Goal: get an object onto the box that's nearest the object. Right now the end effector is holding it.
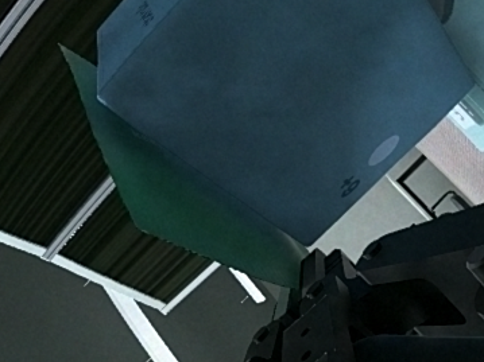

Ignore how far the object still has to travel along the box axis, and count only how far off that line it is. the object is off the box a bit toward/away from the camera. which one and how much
toward, 8.8 mm
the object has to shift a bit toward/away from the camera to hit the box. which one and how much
away, 8.8 mm
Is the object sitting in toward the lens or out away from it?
in
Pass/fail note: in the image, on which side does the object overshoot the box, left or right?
Right
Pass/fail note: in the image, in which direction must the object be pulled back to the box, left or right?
Left
